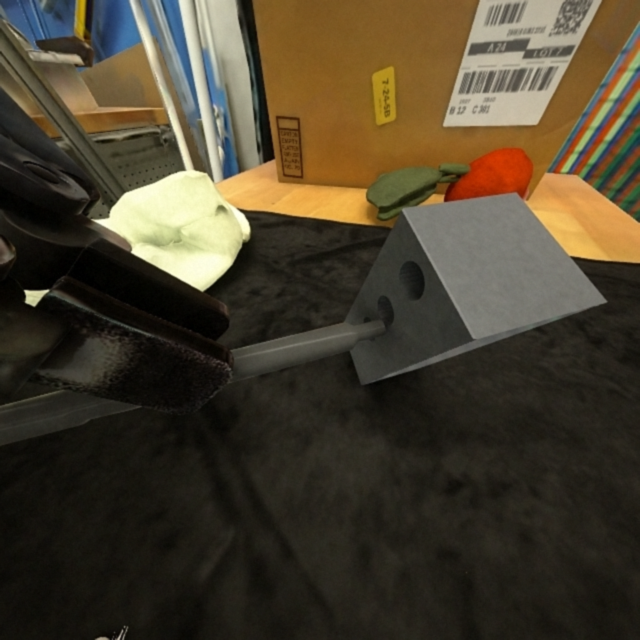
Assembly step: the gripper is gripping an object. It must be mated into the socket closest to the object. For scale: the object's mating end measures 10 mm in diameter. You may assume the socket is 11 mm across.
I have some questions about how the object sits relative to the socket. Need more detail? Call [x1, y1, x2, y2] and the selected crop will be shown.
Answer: [310, 250, 430, 370]
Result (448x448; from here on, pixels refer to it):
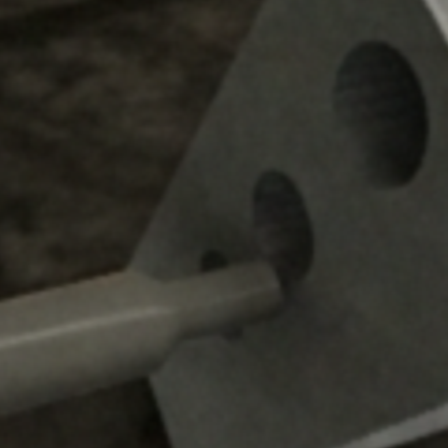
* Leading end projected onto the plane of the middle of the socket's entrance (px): (281, 285)
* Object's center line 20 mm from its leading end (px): (71, 339)
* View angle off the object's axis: 65.4 deg
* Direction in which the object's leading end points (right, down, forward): [0.96, -0.23, 0.17]
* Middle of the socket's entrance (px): (280, 226)
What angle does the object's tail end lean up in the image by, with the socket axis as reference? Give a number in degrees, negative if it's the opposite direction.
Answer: -0.4
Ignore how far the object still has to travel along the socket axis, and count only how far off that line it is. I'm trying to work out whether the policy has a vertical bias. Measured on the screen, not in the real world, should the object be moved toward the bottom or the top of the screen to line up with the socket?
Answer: Top
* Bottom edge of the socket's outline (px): (295, 283)
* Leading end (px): (267, 289)
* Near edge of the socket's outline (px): (309, 217)
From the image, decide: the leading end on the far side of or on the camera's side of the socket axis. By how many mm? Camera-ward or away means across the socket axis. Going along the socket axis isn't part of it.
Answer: Far side, 2.9 mm
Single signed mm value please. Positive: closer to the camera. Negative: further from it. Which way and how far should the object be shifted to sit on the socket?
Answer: 2.9
